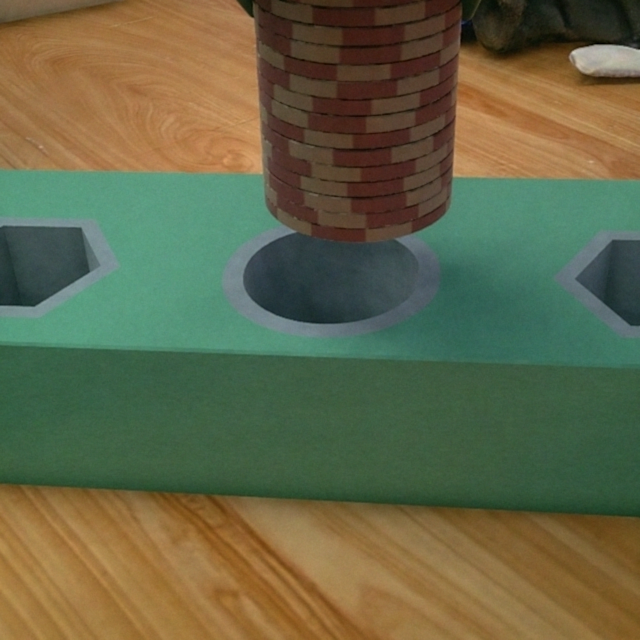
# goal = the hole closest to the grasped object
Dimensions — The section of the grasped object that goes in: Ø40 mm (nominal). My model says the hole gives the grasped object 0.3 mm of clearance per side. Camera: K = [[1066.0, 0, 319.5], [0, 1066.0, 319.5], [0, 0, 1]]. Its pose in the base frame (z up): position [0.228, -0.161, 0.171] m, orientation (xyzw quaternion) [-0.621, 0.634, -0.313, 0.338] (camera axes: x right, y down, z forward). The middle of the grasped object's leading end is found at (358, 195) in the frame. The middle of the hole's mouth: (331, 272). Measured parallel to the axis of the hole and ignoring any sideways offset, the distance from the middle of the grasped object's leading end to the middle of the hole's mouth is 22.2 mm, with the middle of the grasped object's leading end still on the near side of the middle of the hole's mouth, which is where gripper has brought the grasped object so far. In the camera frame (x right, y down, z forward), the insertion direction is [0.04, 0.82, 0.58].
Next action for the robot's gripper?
Move the grasped object 6.4 mm to the left and 5.0 mm further from the camera. Then guide it straight in.
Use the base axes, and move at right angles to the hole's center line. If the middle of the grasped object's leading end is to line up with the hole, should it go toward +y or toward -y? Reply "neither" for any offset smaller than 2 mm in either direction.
+y
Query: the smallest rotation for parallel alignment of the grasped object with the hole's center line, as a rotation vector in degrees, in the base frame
[-1, 0, 0]
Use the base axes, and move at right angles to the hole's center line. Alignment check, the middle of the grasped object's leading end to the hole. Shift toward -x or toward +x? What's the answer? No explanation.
+x
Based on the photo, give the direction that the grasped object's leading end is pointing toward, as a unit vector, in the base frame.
[0.00, 0.02, -1.00]
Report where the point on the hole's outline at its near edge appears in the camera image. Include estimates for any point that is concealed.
(332, 324)
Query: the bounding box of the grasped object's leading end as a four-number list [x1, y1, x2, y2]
[264, 153, 451, 243]
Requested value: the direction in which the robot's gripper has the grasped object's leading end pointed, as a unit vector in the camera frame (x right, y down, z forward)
[0.02, 0.82, 0.57]
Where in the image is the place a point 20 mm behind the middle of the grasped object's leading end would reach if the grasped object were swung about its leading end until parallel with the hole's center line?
(356, 106)
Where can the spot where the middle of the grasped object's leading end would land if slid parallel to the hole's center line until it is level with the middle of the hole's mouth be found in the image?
(360, 283)
